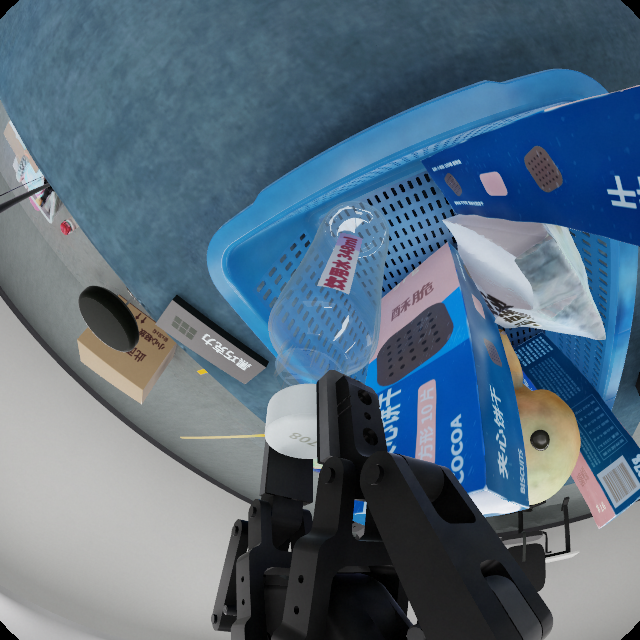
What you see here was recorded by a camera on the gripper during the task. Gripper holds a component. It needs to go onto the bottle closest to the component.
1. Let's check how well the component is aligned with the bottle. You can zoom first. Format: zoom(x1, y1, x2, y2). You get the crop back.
zoom(230, 330, 370, 470)
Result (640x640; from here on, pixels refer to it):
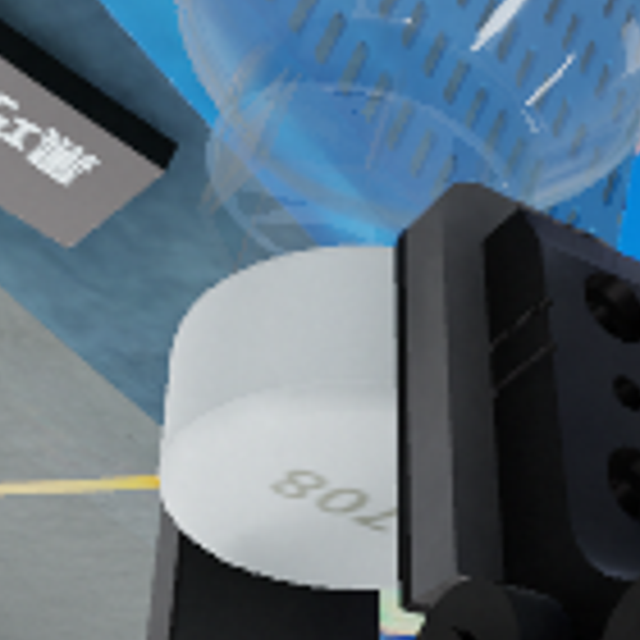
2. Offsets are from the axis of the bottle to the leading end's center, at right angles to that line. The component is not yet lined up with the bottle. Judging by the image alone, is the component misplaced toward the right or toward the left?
Toward the right
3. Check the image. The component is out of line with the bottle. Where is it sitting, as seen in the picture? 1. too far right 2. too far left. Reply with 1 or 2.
1
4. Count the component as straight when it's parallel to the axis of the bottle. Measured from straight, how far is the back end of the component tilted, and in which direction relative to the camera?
6°, toward the camera
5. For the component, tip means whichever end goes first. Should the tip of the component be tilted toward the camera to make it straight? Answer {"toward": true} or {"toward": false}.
{"toward": true}
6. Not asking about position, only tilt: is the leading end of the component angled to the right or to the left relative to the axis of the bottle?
left
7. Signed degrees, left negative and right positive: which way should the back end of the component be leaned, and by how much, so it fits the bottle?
-13°
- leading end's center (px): (364, 357)
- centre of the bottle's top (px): (343, 258)
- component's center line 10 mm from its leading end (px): (364, 447)
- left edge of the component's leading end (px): (175, 333)
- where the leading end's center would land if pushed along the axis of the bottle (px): (390, 272)
